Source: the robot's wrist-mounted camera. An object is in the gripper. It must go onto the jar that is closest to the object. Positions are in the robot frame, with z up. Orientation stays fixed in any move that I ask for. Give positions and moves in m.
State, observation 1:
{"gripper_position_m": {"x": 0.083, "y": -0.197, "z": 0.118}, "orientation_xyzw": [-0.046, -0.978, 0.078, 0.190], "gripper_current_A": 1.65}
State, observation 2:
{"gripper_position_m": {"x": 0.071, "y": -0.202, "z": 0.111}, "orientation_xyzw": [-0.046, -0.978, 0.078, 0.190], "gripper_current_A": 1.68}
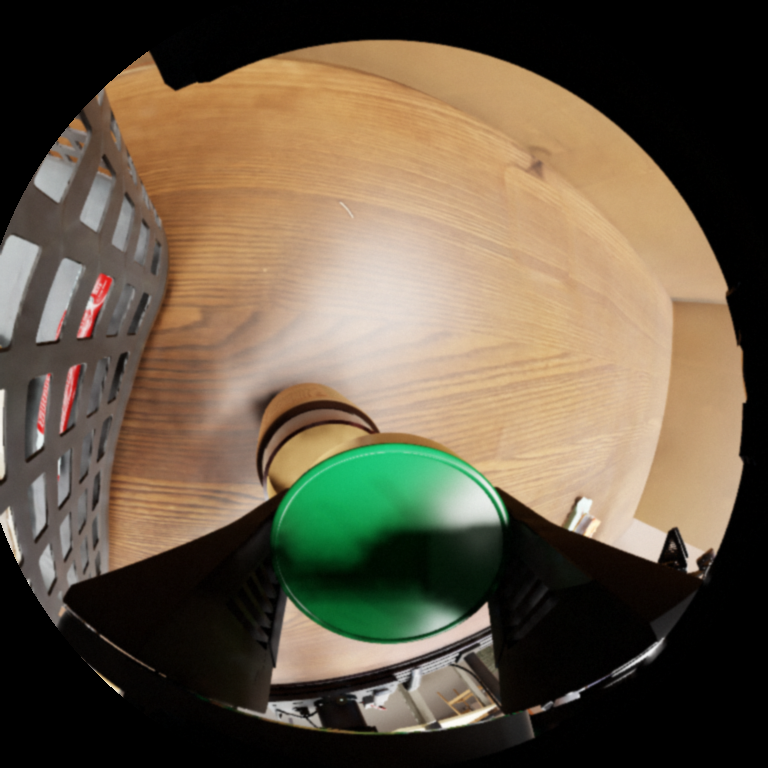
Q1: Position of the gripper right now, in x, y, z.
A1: {"x": 0.071, "y": -0.202, "z": 0.111}
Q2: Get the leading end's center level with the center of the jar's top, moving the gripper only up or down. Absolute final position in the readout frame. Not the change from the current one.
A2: {"x": 0.071, "y": -0.202, "z": 0.073}
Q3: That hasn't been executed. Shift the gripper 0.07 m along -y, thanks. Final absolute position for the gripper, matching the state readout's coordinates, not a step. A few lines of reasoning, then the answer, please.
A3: Now at {"x": 0.071, "y": -0.202, "z": 0.111}
Move by {"x": 0.000, "y": -0.070, "z": 0.000}
x: 0.071 + 0.000 = 0.071
y: -0.202 - 0.070 = -0.272
z: 0.111 + 0.000 = 0.111
Final answer: {"x": 0.071, "y": -0.272, "z": 0.111}
